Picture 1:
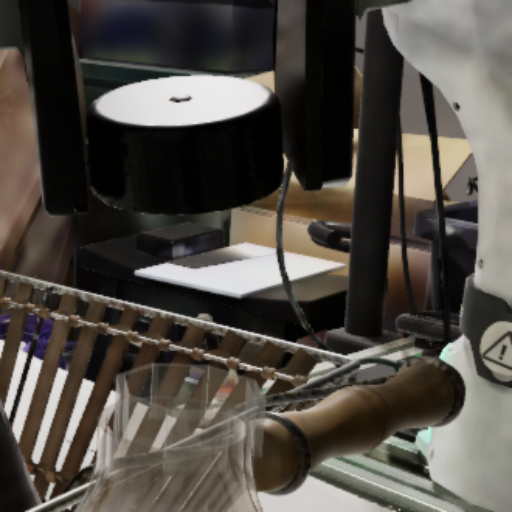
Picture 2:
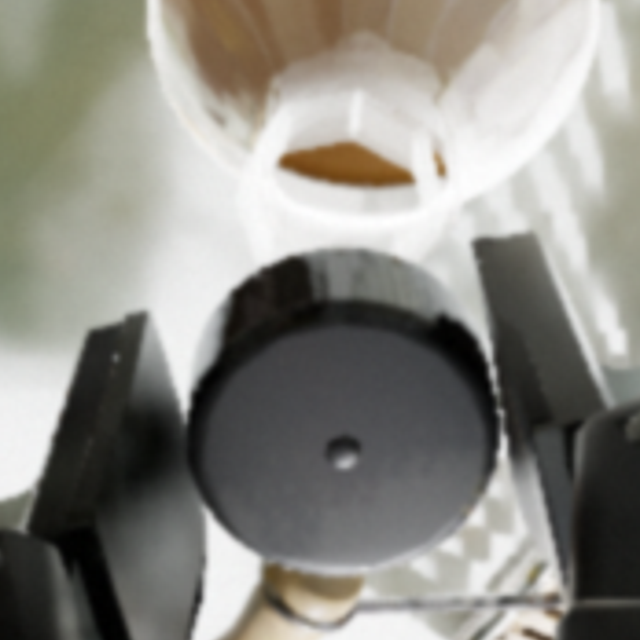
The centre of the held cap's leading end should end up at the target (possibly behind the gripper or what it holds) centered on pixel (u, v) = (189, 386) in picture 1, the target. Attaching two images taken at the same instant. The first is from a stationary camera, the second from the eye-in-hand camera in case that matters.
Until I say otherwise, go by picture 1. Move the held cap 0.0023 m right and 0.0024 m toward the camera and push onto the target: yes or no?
No. That move goes the wrong way. Tilt the held cap's back end 5° right and 10° away from the camera, pivoting on its leading end. Shift the held cap 0.0023 m right and 0.0024 m away from the camera. Then guide it straight on.
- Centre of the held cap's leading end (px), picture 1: (185, 180)
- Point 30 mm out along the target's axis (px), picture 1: (199, 208)
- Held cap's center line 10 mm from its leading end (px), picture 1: (183, 119)
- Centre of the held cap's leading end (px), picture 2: (339, 384)
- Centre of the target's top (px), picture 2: (338, 218)
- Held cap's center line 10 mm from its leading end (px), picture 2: (340, 435)
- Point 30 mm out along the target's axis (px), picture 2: (322, 373)
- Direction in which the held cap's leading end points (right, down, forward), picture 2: [0.03, -0.42, 0.91]
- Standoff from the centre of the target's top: 0.0349 m
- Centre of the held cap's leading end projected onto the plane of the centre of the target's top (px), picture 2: (355, 200)
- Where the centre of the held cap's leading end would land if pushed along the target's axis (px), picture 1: (174, 390)

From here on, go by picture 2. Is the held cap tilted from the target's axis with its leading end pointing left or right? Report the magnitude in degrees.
Left, 3°

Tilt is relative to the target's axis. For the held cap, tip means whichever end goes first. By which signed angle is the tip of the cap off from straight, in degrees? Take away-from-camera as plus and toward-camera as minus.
+11°
